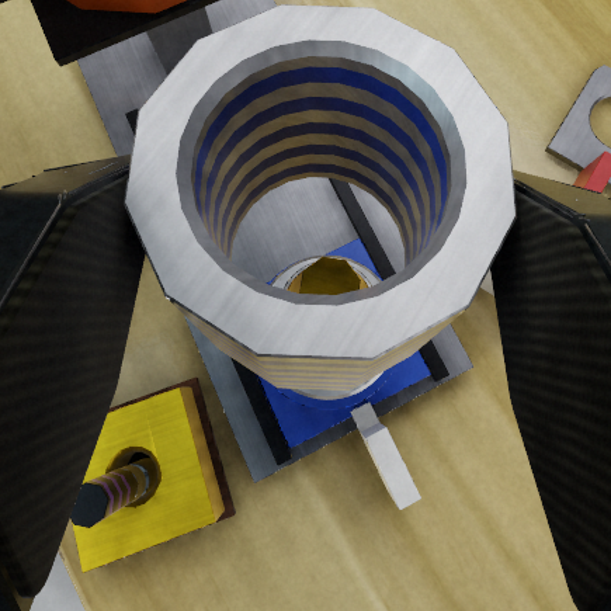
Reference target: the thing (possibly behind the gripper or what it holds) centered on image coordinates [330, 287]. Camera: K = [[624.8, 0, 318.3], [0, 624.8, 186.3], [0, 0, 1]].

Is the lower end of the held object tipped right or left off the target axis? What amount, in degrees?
Left, 1°
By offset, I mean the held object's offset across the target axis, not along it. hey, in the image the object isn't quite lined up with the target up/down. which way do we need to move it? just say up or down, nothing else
down
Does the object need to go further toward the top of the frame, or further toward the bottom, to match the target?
Further toward the bottom
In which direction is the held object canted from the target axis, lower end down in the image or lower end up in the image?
Down
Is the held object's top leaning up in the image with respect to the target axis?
Yes
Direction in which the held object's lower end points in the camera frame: [-0.01, 0.38, 0.93]
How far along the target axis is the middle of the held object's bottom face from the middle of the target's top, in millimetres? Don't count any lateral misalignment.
Unclear from nearly end-on: probably 3 to 17 mm. A side view would help.
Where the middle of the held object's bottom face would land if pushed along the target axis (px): (318, 265)
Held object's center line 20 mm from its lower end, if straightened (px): (317, 234)
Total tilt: 5°
